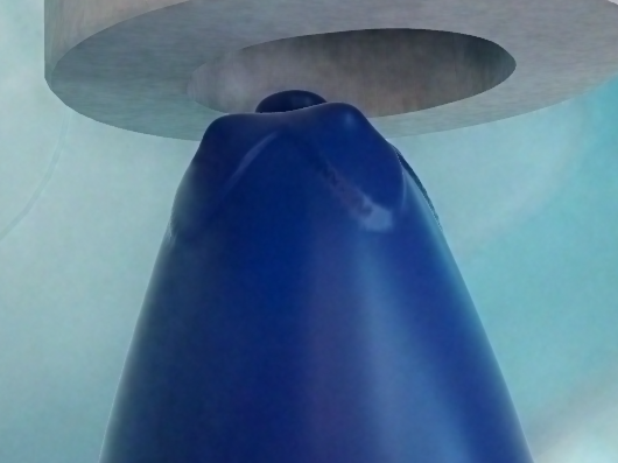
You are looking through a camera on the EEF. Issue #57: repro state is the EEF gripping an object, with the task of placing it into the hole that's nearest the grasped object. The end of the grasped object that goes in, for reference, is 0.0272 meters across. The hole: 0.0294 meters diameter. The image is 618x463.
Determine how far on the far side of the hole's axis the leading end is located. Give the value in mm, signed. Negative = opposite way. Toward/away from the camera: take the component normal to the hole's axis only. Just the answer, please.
3.6
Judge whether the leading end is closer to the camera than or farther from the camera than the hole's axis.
Farther
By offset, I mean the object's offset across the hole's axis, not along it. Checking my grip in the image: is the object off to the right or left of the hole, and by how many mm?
Left, 5.5 mm
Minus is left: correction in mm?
5.5 mm
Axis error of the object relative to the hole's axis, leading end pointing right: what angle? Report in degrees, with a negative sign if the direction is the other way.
0
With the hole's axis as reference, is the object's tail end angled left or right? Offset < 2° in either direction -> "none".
none
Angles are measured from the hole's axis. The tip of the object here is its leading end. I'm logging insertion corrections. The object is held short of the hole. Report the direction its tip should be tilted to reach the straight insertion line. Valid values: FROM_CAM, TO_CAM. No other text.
TO_CAM
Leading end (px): (291, 100)
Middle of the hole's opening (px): (351, 81)
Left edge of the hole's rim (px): (186, 92)
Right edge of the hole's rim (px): (514, 70)
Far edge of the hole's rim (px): (349, 119)
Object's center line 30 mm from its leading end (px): (313, 431)
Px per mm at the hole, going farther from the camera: 3.0
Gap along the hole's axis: 0.4 mm
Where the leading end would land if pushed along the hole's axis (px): (291, 96)
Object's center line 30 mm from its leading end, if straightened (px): (313, 436)
